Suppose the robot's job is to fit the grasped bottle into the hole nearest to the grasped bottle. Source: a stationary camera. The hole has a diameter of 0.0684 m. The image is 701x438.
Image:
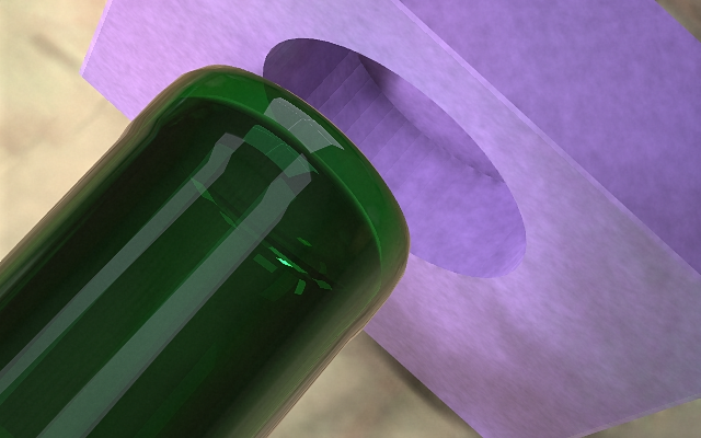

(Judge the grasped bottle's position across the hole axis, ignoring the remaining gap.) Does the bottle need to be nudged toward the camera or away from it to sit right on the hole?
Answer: Toward it

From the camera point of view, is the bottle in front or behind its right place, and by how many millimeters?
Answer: Behind, 19.1 mm

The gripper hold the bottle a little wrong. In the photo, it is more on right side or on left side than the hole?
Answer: Left side

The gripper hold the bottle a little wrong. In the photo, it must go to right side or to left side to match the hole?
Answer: Right side
